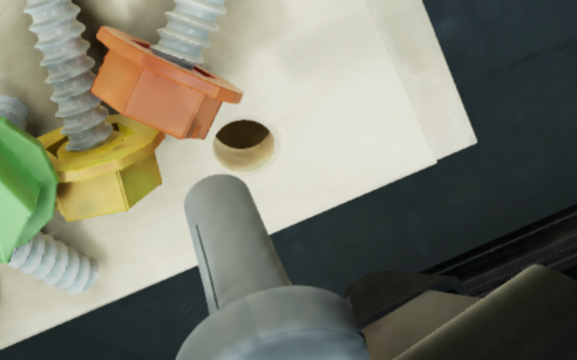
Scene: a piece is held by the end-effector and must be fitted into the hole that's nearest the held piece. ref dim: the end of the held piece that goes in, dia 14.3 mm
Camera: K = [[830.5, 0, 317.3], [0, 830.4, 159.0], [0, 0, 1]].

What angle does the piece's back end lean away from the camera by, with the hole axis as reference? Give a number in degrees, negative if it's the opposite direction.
+1

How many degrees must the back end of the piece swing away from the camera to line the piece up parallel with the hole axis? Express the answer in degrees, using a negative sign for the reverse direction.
-1

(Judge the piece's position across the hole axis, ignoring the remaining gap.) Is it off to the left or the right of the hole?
left

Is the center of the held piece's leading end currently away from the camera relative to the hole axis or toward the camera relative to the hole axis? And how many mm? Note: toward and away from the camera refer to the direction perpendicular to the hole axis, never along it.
toward, 14 mm

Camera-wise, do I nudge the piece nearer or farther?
farther

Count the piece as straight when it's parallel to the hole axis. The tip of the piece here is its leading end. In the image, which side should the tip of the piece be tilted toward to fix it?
Right

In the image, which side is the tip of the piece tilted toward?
Left
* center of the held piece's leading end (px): (217, 201)
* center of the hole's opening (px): (243, 146)
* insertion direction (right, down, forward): [-0.12, -0.55, 0.83]
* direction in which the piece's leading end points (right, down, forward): [-0.29, -0.54, 0.79]
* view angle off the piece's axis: 38°
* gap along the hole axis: 42 mm
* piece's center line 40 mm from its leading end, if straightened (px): (222, 341)
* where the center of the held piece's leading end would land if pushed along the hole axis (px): (213, 101)
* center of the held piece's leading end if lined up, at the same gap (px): (253, 250)
